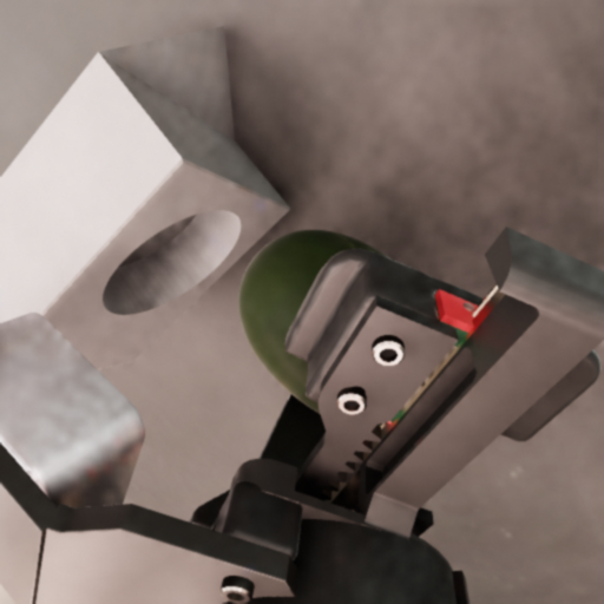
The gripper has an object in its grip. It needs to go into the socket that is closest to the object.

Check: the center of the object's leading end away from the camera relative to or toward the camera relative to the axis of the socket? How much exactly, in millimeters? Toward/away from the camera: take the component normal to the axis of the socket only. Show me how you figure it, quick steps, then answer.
Leading end at [256, 258], socket at [176, 265]
Gap along the axis ≈ 15.8 mm
Pushed straight in, it lands at [234, 229]
Its miss has a component of 5.0 px away from the camera
Scale that way ≈ 0.99 px/mm
Offset = 5.0 / 0.99 = 5.1 mm
=> away, 5.1 mm
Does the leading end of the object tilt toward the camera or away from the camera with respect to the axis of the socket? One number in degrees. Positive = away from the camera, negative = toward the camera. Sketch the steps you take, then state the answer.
Leading end at [256, 258]
20 mm back along its center line: [294, 288]
If it were straight, that would be at [286, 296]
The difference has a component of 0.2 px away from the camera
At about 0.58 px/mm, that's 0.2 / 0.58 = 0.3 mm
Its tail end leans asin(0.3 / 20) = 1° that way, so its leading end points toward the camera
=> -1
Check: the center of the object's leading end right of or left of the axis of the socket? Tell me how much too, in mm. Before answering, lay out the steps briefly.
Leading end at [256, 258], socket at [176, 265]
Gap along the axis ≈ 15.8 mm
Pushed straight in, it lands at [234, 229]
Its miss has a component of 67.4 px right
Scale that way ≈ 2.48 px/mm
Offset = 67.4 / 2.48 = 27.2 mm
=> right, 27.2 mm
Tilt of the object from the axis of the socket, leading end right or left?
left
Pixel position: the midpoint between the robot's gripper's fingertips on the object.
[348, 322]
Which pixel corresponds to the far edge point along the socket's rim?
[197, 284]
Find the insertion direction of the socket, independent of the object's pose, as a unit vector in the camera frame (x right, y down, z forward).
[-0.61, -0.77, 0.19]
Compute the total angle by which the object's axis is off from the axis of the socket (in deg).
13°
